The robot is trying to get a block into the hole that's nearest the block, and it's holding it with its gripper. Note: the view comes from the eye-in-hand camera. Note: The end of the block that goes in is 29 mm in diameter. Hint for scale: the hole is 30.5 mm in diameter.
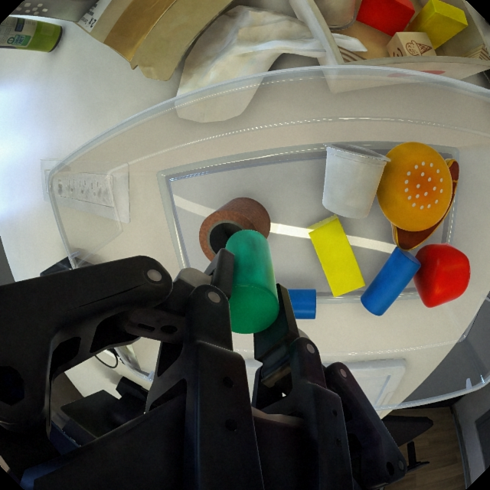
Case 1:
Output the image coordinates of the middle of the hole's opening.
[228, 242]
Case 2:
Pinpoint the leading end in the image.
[247, 250]
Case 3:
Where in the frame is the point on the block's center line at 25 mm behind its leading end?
[247, 269]
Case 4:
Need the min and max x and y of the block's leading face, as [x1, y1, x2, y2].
[225, 229, 270, 269]
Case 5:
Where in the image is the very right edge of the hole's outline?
[248, 244]
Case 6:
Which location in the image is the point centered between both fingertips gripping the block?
[244, 280]
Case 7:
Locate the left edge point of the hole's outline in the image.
[209, 240]
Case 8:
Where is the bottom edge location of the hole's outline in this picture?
[229, 260]
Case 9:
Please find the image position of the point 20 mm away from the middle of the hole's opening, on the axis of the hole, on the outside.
[218, 253]
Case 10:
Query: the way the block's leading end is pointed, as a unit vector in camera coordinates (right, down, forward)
[0.01, -0.40, 0.91]
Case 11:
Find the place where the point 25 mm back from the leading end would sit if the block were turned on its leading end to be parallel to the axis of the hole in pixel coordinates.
[236, 268]
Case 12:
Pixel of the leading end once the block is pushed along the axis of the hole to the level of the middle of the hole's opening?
[253, 240]
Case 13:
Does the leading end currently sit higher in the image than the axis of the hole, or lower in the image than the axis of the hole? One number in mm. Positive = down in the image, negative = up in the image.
-3.7
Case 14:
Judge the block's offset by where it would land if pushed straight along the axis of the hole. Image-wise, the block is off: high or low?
High
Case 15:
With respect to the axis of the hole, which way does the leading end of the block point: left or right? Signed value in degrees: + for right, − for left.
-14
